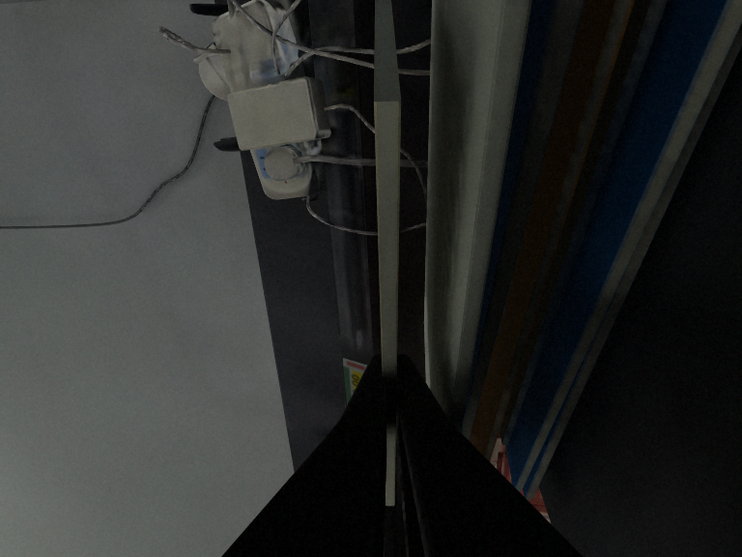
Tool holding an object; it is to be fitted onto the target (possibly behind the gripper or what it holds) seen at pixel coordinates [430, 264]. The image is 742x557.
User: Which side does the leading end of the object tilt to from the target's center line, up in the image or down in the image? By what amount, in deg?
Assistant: up, 1°
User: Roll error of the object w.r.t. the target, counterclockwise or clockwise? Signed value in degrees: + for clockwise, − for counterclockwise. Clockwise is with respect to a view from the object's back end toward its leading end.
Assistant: 1
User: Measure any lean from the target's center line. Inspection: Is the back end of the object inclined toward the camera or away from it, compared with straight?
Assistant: The back end is inclined 4° toward the camera.
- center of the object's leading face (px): (392, 266)
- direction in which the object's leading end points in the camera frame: [1.00, -0.01, -0.04]
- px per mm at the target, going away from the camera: 0.1
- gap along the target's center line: 1.37 cm
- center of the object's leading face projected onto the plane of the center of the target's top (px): (433, 266)
